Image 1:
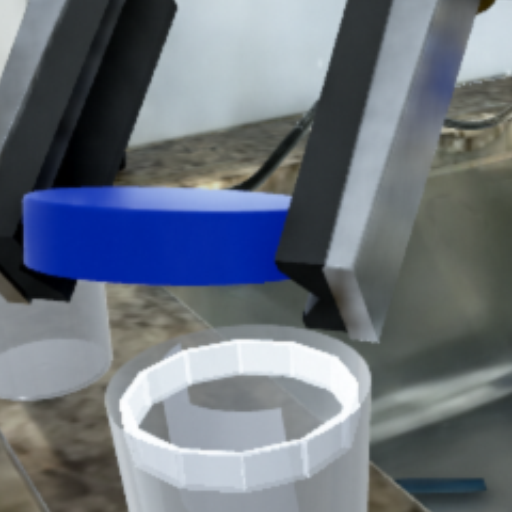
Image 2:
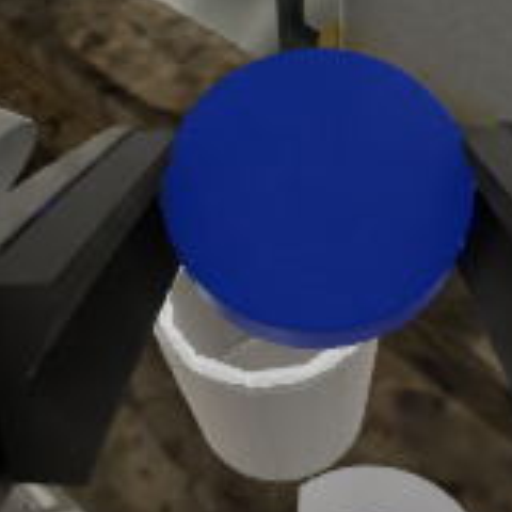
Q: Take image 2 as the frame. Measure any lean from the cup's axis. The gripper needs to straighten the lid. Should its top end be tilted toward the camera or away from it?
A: away

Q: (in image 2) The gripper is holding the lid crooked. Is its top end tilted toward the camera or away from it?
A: toward

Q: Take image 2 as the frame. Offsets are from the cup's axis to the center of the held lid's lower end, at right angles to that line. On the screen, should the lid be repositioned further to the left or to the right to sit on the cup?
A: It should be repositioned further to the left.

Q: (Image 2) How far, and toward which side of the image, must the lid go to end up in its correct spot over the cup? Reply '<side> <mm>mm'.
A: left 9.7mm

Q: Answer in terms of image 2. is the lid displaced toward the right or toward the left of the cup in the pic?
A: toward the right

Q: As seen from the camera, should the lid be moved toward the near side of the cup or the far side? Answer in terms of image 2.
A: far
